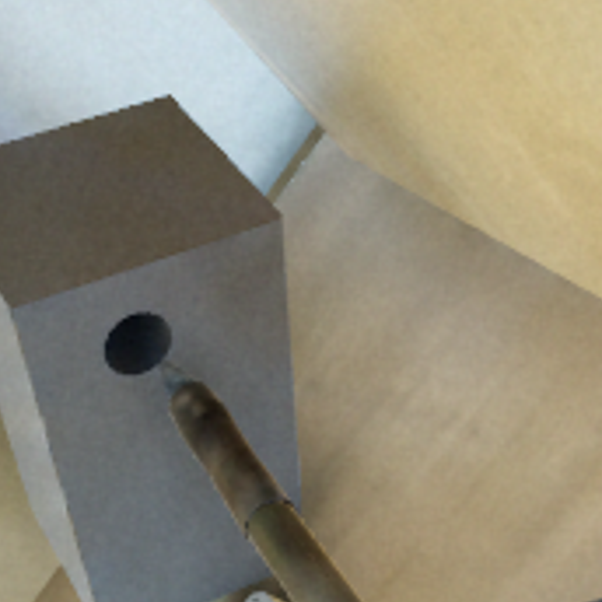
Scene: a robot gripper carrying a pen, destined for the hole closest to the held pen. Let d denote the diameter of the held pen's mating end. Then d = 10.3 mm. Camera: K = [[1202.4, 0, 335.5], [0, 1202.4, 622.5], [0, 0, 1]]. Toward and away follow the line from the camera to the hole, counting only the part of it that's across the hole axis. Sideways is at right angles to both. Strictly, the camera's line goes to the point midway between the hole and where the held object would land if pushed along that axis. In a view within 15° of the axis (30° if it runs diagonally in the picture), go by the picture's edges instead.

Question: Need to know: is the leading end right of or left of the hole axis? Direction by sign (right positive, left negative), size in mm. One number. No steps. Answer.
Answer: +2.1
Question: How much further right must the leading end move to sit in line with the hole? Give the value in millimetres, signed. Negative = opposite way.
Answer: -2.1
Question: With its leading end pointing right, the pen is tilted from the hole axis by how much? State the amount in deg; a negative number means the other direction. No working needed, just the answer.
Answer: +1
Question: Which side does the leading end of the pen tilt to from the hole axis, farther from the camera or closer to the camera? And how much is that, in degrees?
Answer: 0°
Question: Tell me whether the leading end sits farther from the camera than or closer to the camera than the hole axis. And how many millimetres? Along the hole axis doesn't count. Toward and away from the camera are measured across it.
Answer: 1.0 mm closer
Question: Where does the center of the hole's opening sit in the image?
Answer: [138, 344]
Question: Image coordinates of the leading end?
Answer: [164, 363]
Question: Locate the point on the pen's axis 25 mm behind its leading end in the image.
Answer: [215, 437]
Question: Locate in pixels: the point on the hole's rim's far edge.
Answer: [154, 367]
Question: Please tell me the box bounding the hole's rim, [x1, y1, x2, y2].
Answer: [103, 312, 172, 375]
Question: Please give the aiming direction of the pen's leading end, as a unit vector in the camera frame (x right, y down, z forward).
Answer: [-0.47, -0.68, 0.56]
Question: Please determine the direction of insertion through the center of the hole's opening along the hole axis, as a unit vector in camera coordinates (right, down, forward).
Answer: [-0.48, -0.68, 0.55]
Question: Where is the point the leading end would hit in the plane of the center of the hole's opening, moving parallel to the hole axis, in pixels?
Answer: [144, 335]
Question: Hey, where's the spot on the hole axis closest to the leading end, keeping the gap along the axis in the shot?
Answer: [158, 372]
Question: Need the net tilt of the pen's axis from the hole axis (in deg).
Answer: 1
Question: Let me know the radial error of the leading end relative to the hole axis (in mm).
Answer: 2.3
